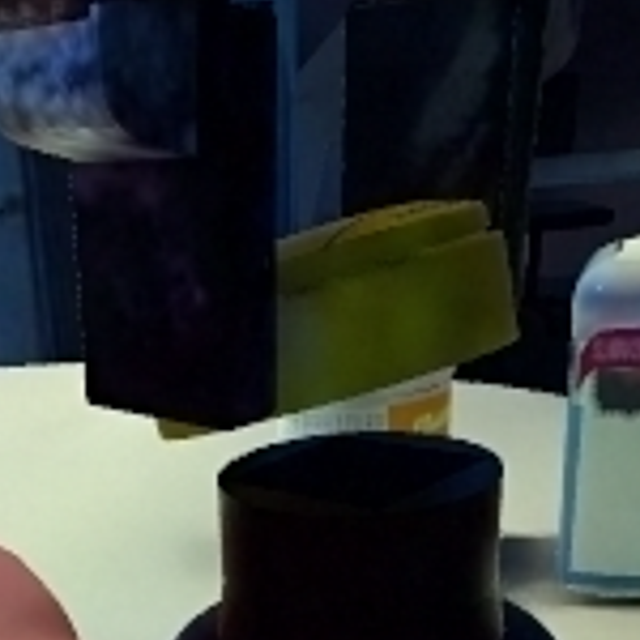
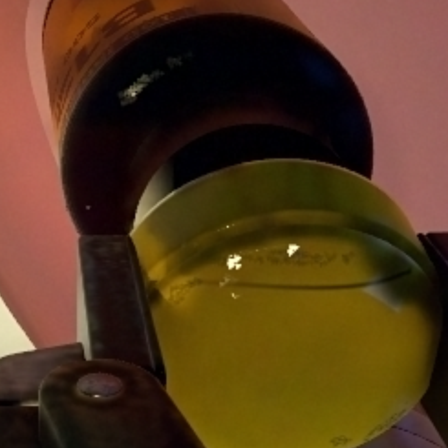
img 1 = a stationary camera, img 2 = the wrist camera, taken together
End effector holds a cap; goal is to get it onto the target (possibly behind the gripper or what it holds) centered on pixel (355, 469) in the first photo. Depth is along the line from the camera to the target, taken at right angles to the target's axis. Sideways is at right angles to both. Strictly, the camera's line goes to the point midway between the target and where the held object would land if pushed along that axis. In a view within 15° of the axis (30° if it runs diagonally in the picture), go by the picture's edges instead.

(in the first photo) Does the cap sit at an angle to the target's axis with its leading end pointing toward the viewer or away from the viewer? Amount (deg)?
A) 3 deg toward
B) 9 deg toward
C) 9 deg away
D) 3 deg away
B
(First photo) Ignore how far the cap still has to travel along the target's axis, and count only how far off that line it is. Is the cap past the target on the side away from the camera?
Yes
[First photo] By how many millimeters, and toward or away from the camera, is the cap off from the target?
1.4 mm away from the camera.
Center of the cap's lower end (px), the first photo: [331, 388]
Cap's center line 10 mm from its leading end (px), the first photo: [310, 301]
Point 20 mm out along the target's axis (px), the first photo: [354, 291]
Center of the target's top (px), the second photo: [248, 232]
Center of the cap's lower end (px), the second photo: [264, 282]
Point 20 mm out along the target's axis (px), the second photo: [279, 299]
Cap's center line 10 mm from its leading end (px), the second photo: [279, 335]
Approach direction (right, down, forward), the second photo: [-0.03, -0.31, 0.95]
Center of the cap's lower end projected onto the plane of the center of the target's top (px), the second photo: [251, 252]
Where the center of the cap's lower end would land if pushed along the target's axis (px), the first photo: [332, 466]
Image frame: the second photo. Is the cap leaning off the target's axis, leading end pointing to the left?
No
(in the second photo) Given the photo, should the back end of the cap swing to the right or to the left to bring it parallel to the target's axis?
Right
